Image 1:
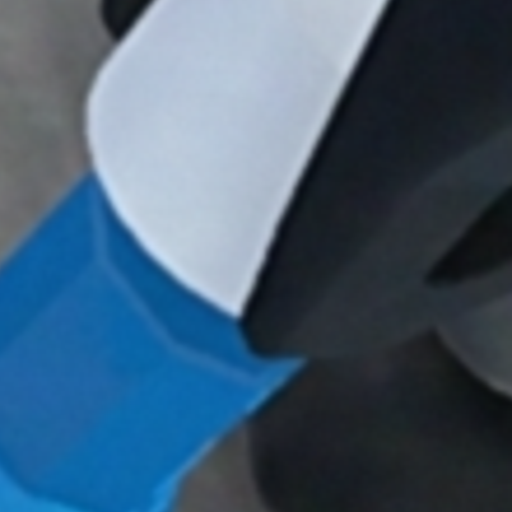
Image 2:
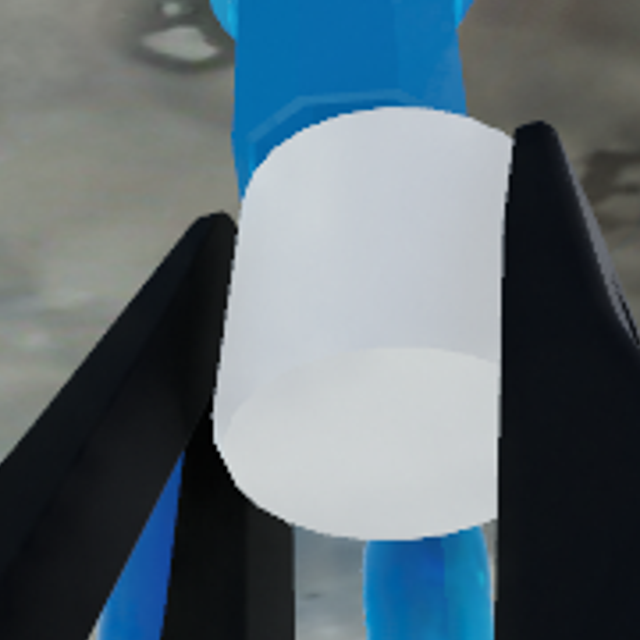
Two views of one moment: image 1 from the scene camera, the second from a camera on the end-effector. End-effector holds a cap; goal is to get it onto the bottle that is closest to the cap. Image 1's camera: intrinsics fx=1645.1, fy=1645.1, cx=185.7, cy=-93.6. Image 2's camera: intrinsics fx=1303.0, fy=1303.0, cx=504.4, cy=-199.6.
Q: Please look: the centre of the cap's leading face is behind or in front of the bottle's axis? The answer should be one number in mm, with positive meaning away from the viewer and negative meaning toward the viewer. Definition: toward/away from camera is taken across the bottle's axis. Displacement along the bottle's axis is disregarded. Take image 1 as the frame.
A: 3.1

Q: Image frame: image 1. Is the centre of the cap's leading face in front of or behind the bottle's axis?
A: Behind

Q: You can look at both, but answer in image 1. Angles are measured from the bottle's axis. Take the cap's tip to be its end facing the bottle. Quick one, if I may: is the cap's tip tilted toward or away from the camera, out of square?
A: Away

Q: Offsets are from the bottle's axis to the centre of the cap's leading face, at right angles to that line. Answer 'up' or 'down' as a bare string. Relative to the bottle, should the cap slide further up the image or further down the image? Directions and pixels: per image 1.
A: down

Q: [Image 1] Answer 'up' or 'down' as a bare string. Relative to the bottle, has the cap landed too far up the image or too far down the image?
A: up
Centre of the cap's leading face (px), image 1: [240, 178]
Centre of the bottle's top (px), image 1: [201, 263]
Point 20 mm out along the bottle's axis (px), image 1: [350, 119]
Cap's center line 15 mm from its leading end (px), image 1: [337, 69]
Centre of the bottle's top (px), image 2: [353, 165]
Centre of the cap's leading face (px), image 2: [399, 217]
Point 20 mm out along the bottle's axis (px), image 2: [361, 350]
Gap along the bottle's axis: 6.9 mm
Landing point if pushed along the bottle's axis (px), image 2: [394, 159]
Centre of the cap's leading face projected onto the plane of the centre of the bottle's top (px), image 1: [192, 225]

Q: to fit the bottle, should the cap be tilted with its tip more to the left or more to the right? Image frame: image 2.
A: left

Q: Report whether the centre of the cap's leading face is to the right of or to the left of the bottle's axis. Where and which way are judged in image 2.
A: Right

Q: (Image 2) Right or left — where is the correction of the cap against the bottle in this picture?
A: Left
